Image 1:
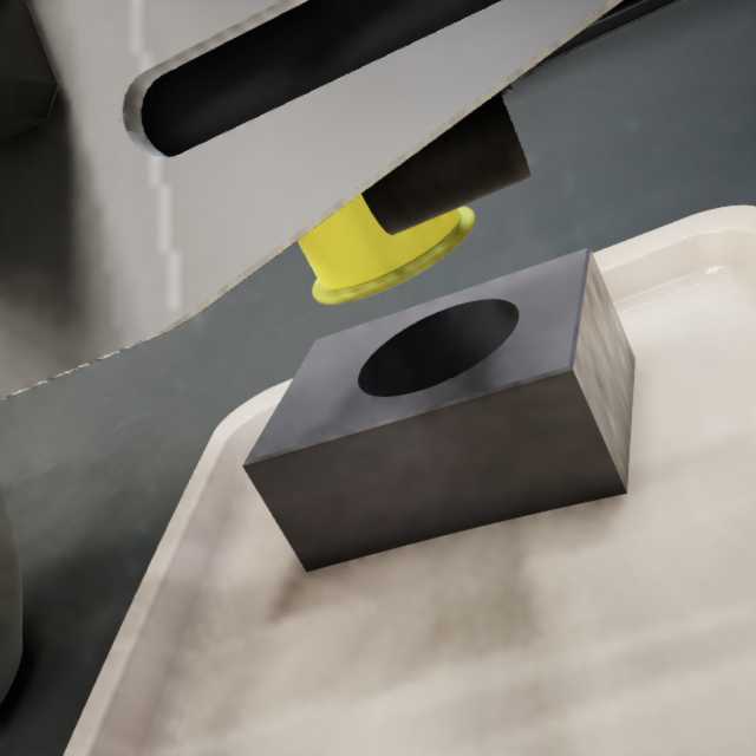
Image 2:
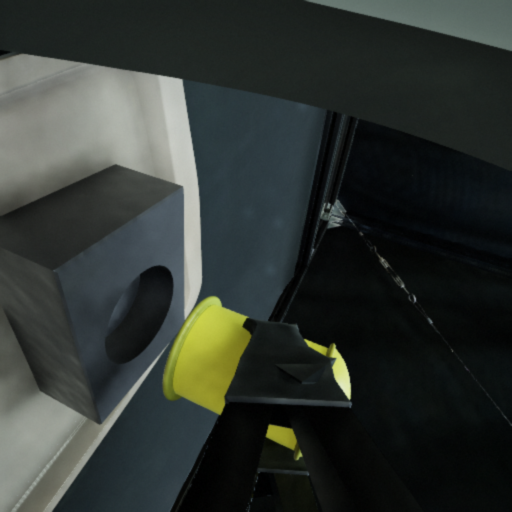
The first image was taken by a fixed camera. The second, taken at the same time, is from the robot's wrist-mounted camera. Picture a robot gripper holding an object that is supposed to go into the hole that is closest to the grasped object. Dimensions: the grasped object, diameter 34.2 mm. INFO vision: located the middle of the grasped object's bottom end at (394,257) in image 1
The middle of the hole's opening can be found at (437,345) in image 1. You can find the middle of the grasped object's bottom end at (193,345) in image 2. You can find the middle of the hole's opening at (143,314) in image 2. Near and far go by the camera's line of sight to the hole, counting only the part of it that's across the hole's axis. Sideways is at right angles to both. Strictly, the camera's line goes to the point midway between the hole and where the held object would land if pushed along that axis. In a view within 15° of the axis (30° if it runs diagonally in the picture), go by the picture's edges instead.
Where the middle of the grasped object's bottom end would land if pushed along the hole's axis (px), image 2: (139,321)
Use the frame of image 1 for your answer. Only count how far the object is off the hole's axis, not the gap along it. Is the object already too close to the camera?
Yes
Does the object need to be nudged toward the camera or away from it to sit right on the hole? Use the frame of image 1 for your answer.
Away from it
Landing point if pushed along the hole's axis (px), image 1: (439,349)
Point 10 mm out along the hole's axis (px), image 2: (168,325)
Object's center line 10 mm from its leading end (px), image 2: (221,357)
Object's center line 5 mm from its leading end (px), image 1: (383,234)
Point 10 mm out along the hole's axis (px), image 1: (416,303)
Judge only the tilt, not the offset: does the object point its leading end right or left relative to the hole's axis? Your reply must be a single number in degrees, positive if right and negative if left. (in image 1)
1
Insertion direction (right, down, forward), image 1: [0.43, 0.82, 0.38]
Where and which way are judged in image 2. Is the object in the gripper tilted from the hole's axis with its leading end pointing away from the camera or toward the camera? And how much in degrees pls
1° away
